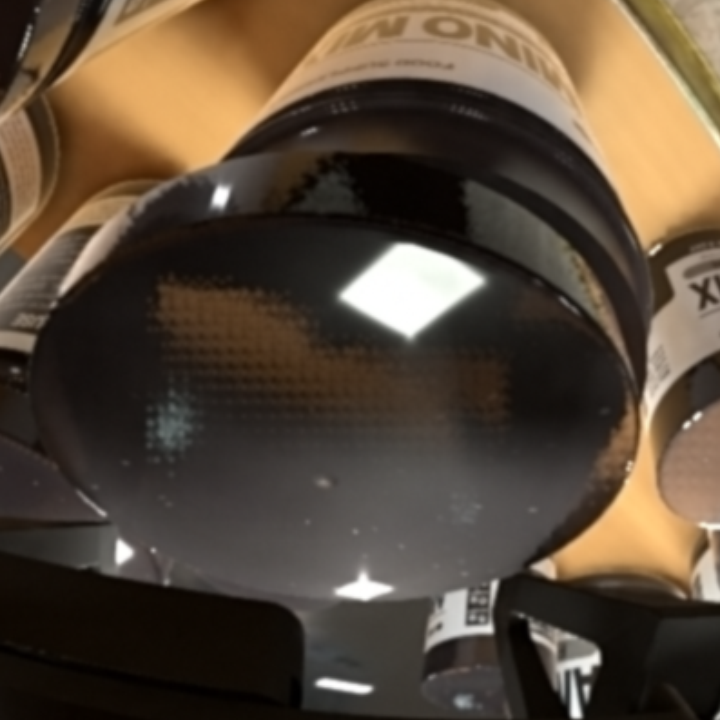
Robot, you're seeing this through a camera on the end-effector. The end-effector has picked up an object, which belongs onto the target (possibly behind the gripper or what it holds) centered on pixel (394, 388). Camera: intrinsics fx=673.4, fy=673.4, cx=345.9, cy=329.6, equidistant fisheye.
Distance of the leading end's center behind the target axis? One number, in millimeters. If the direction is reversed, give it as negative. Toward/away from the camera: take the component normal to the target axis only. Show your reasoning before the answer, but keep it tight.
Leading end at (334, 406), target at (394, 388)
Gap along the axis ≈ 10.2 mm
Pushed straight on, it lands at (342, 374)
Its miss has a component of 2.7 px toward the viewer
Scale that way ≈ 3.2 px/mm
Offset = 2.7 / 3.2 = 0.8 mm
=> -0.8
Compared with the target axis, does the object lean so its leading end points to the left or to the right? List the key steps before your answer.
Leading end at (334, 406)
10 mm back along its center line: (329, 443)
If it were straight, that would be at (325, 439)
The difference has a component of 5.0 px to the right
At about 4.85 px/mm, that's 5.0 / 4.85 = 1.0 mm
Its back end leans asin(1.0 / 10) = 6° that way, so its leading end points to the left
=> left
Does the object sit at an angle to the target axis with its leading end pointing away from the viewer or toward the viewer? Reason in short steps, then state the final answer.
If it were straight, the object would be seen about 46° from end-on
It's seen about 51° from end-on
Its back end leans 51 - 46 = 5° away from the viewer, so its leading end points toward the viewer
=> toward
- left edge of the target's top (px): (155, 336)
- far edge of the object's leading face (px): (310, 539)
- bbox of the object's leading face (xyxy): [59, 150, 621, 542]
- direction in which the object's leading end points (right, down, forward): [0.07, -0.69, 0.72]
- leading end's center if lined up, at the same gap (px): (389, 420)
